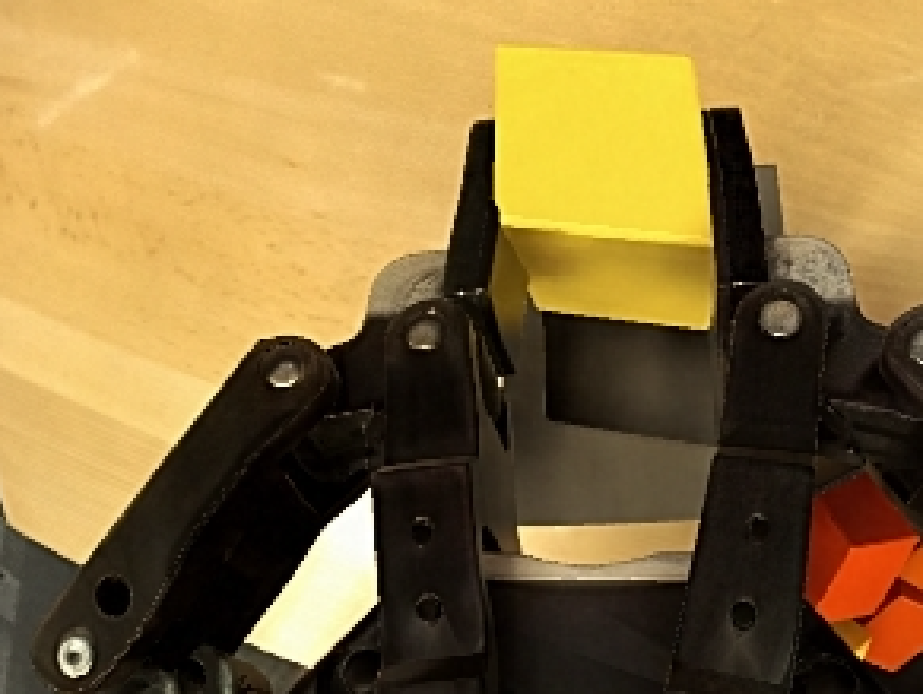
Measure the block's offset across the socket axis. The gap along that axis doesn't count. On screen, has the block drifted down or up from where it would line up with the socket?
Up
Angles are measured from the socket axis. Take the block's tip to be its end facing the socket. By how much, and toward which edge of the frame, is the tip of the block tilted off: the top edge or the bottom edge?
6° toward the bottom edge
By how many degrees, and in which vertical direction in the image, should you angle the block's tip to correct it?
6° up
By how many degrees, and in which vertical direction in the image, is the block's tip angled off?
6° down
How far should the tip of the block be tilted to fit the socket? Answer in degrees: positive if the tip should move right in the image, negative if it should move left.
-7°
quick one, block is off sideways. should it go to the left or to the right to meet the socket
to the right
